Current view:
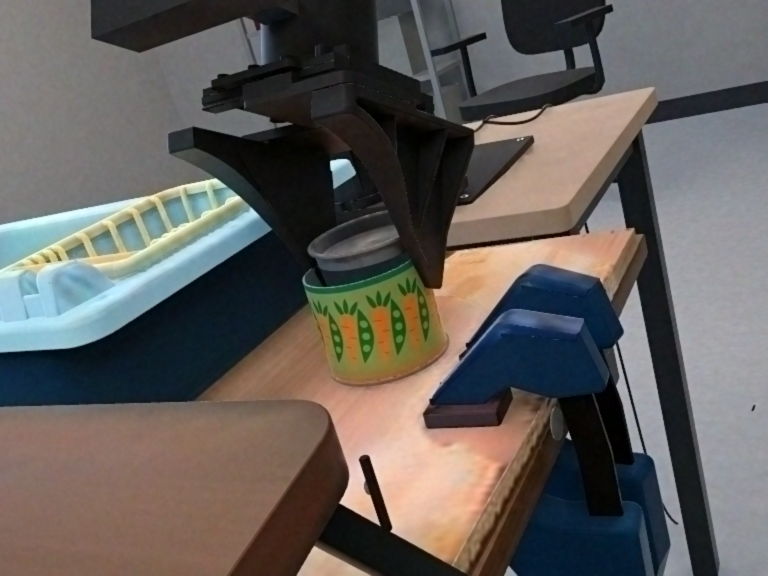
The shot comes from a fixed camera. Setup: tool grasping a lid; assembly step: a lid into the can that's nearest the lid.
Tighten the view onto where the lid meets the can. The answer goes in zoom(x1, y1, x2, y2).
zoom(250, 140, 530, 420)
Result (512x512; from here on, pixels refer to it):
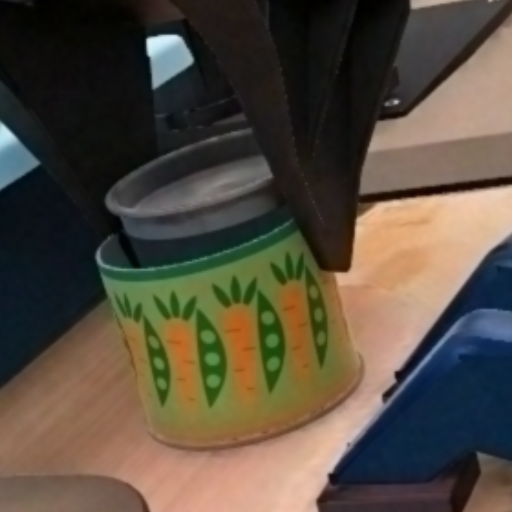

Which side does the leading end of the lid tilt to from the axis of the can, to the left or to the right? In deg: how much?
1° right

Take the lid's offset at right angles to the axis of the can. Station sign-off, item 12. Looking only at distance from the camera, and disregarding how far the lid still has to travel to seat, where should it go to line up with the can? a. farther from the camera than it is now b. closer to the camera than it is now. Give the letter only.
b

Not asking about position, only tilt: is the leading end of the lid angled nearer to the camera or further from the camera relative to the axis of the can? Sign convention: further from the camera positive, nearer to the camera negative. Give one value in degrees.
0
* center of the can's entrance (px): (203, 223)
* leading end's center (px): (224, 197)
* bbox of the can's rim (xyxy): [100, 183, 309, 268]
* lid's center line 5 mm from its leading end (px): (219, 181)
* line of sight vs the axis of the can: 74°
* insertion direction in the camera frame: [0.27, 0.91, 0.31]
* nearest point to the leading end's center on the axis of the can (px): (200, 213)
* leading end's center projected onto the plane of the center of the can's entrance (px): (227, 207)
